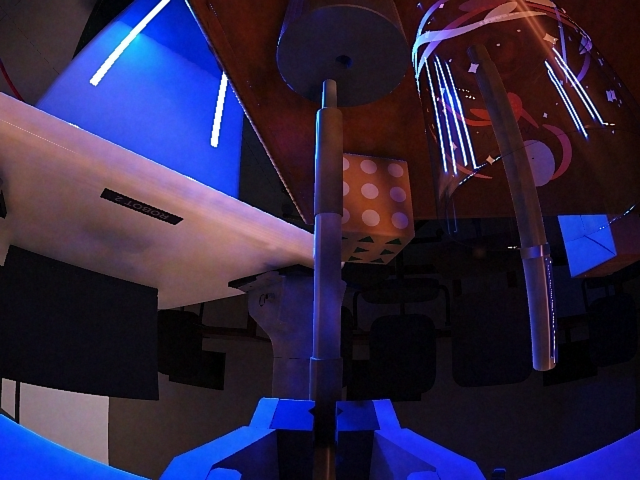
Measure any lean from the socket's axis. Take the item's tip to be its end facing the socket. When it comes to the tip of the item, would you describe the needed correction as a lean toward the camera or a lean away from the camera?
Away
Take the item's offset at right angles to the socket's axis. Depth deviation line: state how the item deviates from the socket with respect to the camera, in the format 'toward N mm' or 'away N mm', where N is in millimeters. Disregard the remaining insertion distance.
away 4.3 mm
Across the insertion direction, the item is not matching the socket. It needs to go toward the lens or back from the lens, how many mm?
Toward the lens, 4.3 mm.
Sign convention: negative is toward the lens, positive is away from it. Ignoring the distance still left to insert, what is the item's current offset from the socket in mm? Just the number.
4.3
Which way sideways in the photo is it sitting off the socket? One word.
left
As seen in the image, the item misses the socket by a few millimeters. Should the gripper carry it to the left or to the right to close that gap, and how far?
To the right, 4.9 mm
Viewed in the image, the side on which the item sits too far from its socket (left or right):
Left
